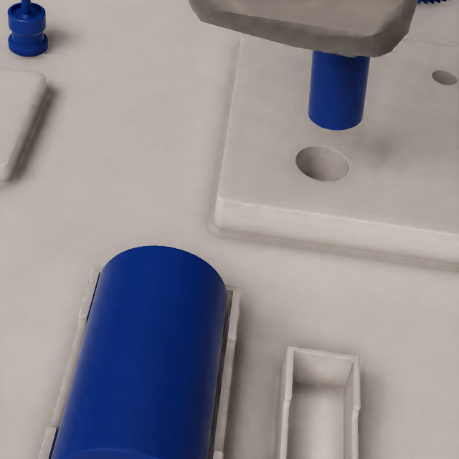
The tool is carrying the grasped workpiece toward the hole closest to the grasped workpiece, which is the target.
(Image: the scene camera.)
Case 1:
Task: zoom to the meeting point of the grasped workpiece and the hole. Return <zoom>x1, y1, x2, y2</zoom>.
<zoom>220, 30, 430, 240</zoom>
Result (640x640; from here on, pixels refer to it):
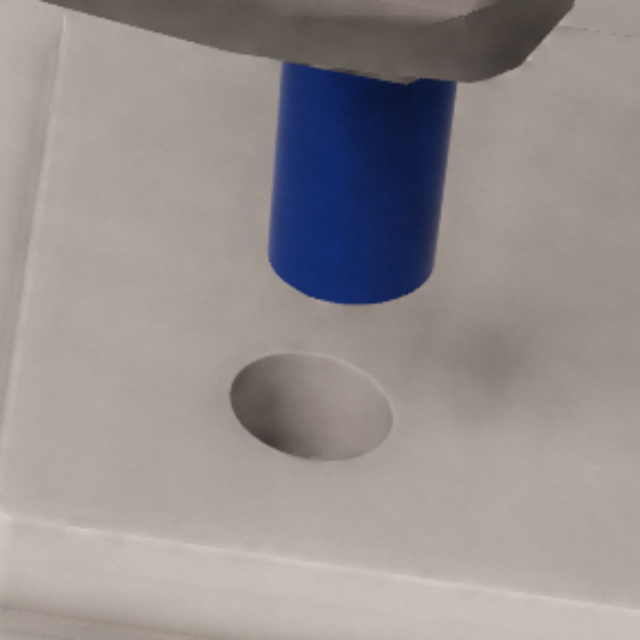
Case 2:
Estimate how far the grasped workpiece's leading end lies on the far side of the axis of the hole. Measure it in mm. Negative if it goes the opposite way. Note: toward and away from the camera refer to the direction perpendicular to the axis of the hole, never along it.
-2.9
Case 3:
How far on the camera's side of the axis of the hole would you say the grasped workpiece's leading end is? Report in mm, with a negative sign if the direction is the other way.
2.9
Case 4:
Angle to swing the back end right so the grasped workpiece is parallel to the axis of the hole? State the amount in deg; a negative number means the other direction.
7
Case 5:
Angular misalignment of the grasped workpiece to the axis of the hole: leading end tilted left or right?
right
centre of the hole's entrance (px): (312, 404)
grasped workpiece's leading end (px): (350, 258)
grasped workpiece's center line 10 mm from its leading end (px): (359, 171)
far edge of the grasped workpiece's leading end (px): (362, 211)
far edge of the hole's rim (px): (324, 355)
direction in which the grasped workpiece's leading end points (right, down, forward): [0.00, 0.73, 0.68]
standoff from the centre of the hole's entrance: 21.0 mm
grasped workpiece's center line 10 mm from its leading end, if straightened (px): (371, 173)
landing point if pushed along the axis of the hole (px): (310, 422)
